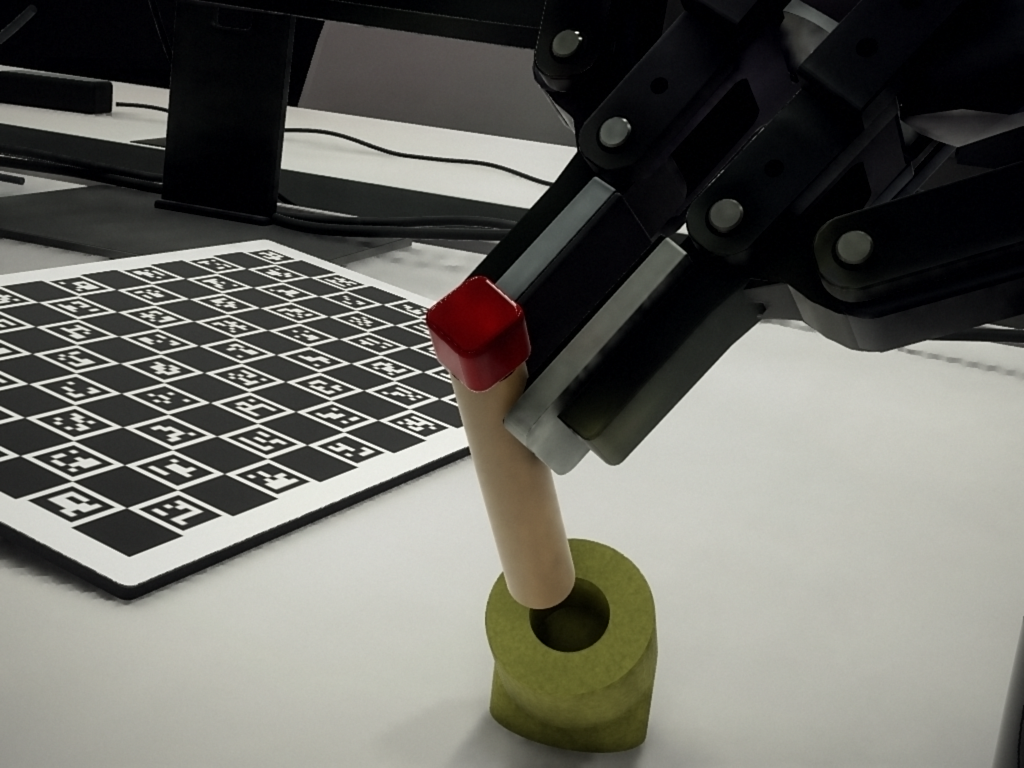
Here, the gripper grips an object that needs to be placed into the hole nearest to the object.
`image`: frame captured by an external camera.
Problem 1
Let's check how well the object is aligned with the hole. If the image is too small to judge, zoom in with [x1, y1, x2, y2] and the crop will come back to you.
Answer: [380, 440, 700, 760]
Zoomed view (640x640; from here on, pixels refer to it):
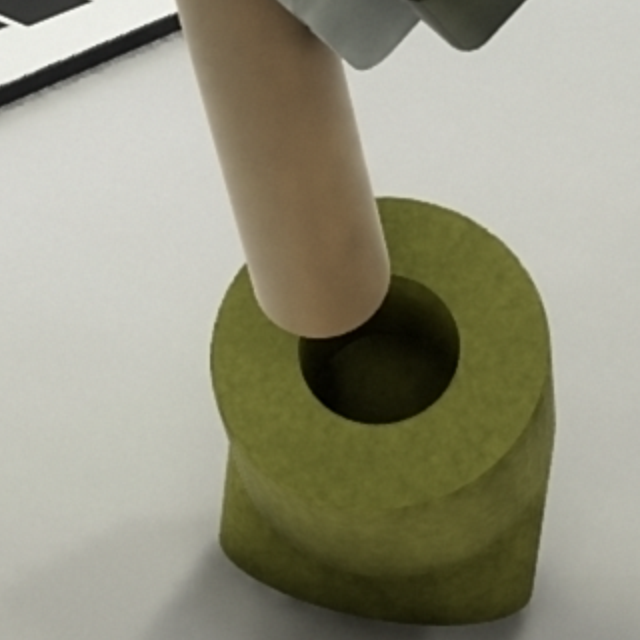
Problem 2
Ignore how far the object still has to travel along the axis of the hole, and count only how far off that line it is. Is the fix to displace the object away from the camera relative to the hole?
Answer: Yes
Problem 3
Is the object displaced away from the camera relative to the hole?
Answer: No
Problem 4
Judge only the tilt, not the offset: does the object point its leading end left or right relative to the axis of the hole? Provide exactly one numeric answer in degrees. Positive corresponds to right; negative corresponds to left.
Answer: 0.7
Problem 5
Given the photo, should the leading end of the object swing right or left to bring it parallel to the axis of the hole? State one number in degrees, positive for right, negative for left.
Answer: -0.7
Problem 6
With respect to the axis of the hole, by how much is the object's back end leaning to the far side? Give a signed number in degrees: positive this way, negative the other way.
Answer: 0.5
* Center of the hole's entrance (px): [378, 348]
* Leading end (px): [321, 273]
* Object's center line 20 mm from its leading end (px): [296, 176]
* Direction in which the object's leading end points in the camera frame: [0.13, 0.54, 0.83]
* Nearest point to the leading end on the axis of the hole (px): [359, 249]
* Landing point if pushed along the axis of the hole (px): [343, 371]
